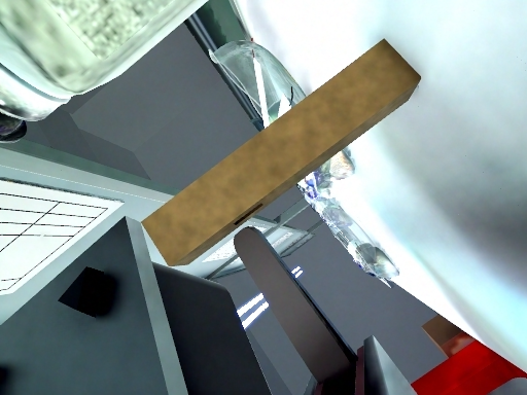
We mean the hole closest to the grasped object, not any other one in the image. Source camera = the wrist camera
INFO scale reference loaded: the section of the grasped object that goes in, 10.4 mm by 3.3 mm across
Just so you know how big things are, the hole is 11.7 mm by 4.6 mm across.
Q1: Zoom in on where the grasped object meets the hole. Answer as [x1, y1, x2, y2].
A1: [170, 150, 330, 310]
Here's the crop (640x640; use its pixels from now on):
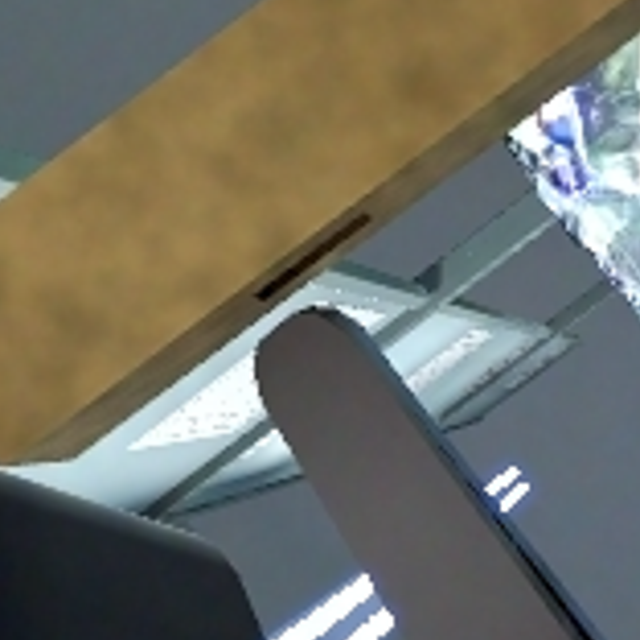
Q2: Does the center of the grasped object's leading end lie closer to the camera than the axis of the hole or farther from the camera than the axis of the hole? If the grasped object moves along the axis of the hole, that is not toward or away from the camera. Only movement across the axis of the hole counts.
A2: Closer
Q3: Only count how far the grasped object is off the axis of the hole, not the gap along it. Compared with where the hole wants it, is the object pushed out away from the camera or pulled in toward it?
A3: Pulled in
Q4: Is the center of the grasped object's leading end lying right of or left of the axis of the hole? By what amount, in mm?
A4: 5.0 mm left
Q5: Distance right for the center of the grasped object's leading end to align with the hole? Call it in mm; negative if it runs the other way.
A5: 5.0
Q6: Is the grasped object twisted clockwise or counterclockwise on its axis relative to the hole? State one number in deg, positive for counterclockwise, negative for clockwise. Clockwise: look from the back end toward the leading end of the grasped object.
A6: 20
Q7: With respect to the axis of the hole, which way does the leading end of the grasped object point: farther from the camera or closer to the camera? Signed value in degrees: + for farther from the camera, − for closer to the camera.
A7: 1
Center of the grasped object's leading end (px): (284, 324)
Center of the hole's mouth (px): (313, 257)
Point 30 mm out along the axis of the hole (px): (531, 563)
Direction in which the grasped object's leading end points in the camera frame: [-0.58, -0.78, 0.23]
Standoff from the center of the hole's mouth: 3.7 mm
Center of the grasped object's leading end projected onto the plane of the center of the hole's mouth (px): (258, 287)
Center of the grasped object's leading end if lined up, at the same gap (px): (338, 293)
